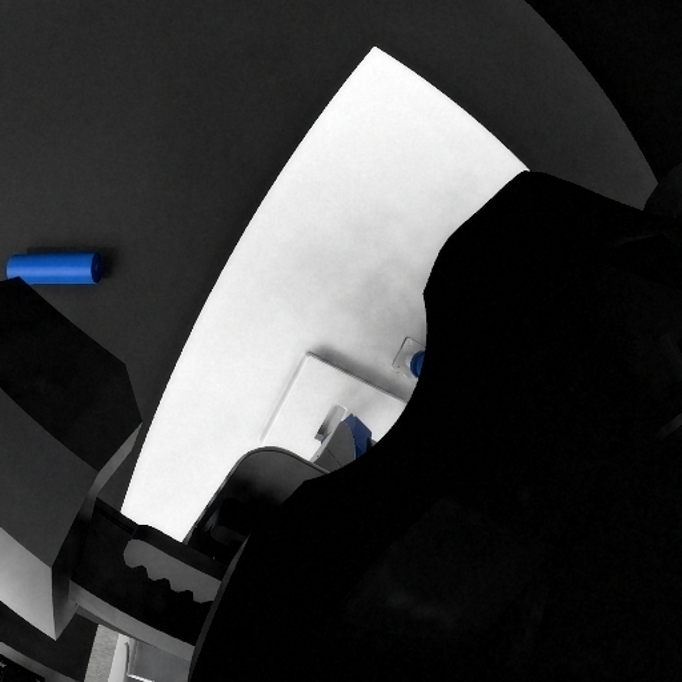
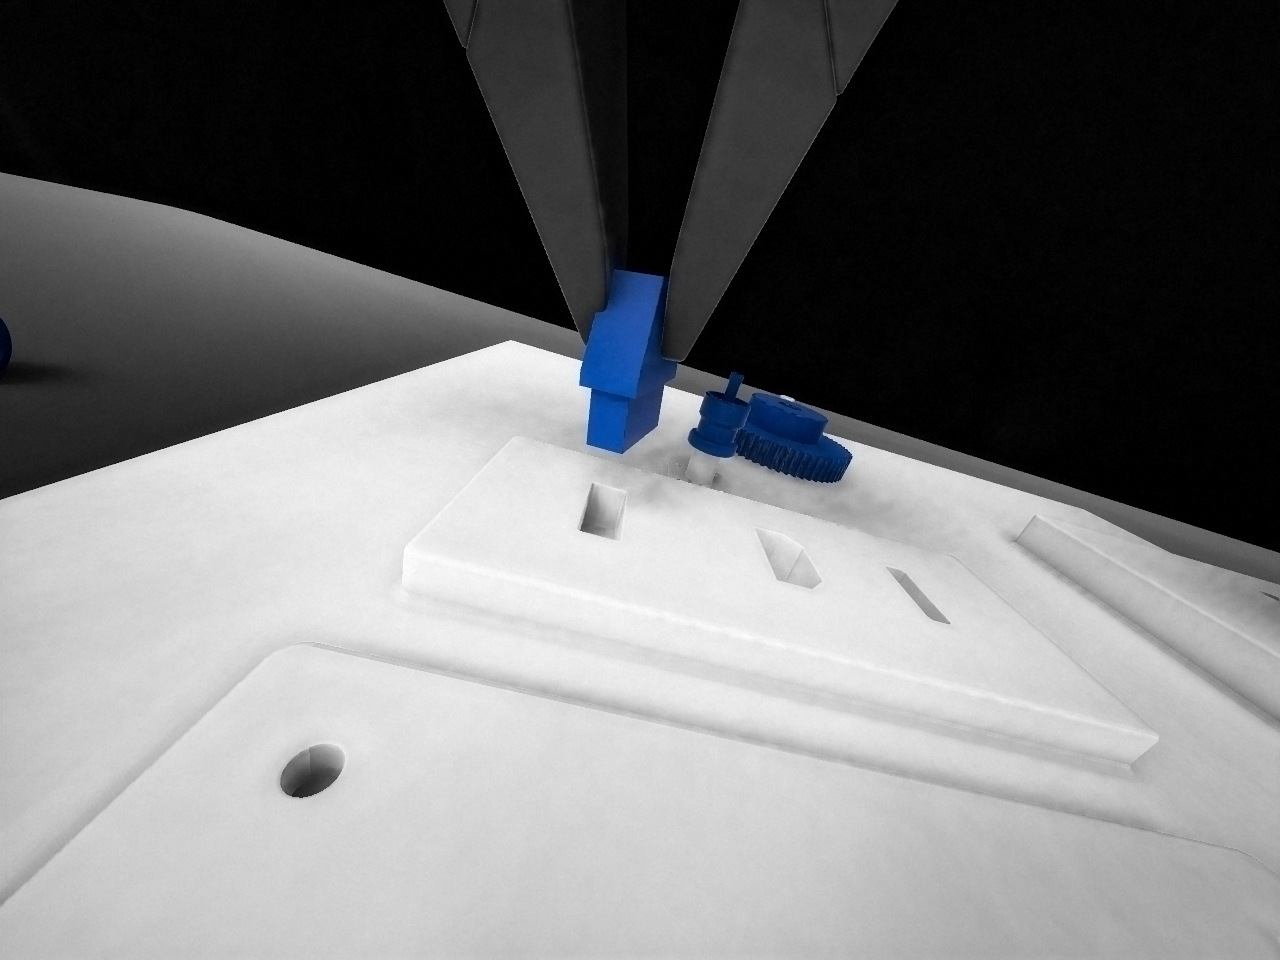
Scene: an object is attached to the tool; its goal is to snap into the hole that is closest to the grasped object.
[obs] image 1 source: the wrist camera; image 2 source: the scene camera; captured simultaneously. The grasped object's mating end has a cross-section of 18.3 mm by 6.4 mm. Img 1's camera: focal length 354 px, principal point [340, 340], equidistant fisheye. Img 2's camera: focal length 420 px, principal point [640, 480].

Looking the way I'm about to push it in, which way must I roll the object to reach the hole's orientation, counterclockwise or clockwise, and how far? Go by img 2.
Counterclockwise, 18°.

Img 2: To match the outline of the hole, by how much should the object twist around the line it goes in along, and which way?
Anticlockwise, 18°.

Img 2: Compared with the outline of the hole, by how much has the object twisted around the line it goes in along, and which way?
Clockwise, 18°.

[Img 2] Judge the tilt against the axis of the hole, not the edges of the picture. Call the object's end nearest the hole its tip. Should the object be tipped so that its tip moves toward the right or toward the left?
Its tip should move toward the left.

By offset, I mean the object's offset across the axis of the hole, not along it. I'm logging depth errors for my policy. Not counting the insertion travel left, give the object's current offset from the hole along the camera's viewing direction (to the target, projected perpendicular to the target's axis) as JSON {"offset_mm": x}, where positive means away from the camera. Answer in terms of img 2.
{"offset_mm": 2.1}

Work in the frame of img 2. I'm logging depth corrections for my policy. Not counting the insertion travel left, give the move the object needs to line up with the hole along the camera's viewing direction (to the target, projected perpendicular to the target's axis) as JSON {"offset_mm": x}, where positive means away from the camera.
{"offset_mm": -2.1}

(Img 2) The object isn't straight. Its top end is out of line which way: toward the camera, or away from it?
toward
